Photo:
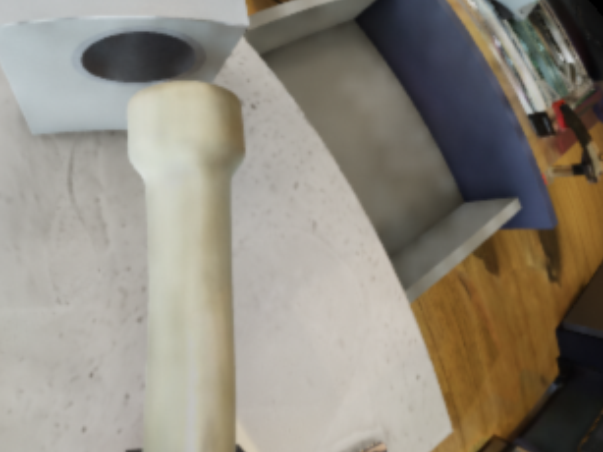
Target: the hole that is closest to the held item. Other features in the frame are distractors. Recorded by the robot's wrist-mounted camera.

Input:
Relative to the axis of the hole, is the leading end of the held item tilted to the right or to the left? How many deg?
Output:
right, 1 deg

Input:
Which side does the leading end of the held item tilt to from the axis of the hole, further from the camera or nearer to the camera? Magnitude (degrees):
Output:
0 deg

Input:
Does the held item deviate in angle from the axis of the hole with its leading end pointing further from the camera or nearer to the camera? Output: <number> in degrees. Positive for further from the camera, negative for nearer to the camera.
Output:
0
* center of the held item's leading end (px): [184, 101]
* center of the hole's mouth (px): [138, 59]
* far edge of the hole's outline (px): [142, 82]
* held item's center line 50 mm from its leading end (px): [190, 238]
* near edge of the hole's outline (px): [133, 31]
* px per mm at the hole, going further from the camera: 1.3
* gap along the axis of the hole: 17.6 mm
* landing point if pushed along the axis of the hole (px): [181, 59]
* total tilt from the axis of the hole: 1 deg
